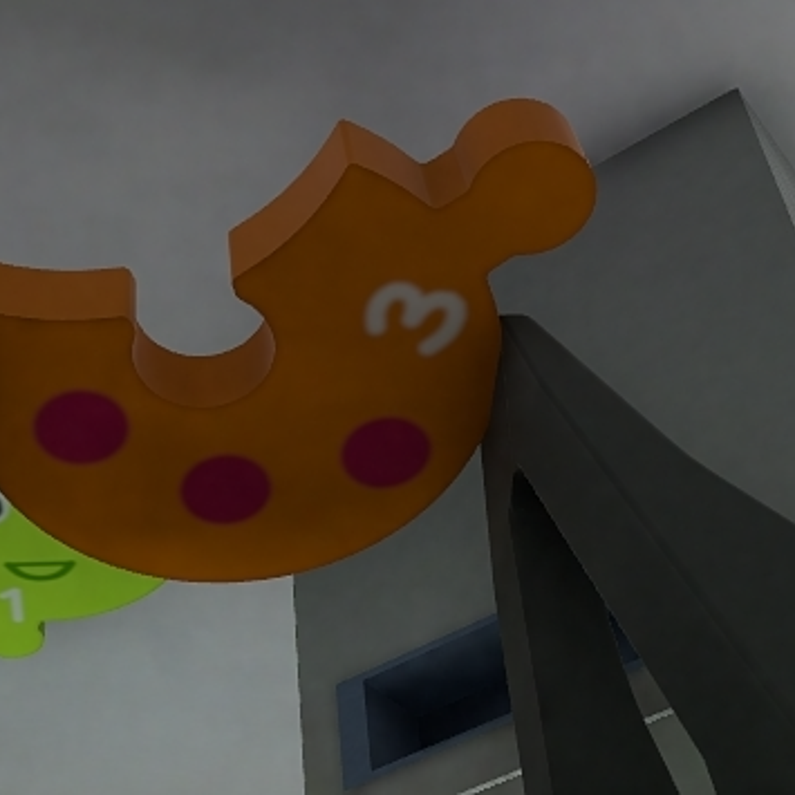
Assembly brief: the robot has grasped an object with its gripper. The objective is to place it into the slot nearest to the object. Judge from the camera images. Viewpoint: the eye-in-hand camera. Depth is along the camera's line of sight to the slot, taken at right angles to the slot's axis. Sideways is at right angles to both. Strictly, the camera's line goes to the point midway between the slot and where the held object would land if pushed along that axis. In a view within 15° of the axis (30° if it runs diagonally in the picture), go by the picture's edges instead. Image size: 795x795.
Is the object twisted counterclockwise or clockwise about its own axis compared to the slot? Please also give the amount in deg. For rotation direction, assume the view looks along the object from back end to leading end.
counterclockwise, 8 degrees

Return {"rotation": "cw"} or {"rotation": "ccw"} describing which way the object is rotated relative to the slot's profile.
{"rotation": "ccw"}
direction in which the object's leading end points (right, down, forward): [0.52, 0.69, 0.51]
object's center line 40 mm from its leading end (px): (133, 241)
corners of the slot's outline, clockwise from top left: (363, 680), (704, 527), (731, 619), (371, 771)

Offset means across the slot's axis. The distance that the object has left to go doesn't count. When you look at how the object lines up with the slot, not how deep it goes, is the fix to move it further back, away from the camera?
No

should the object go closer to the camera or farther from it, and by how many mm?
closer to the camera, 2 mm
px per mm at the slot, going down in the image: 9.1

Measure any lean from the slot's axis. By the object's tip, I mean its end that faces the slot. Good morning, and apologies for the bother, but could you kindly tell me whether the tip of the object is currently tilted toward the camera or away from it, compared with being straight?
Toward
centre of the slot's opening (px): (534, 652)
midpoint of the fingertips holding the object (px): (232, 363)
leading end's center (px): (368, 517)
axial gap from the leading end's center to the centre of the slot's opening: 31 mm

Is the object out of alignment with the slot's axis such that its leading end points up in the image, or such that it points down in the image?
down

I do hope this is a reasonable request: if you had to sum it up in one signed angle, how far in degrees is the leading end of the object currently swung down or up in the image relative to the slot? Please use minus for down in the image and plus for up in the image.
-9°
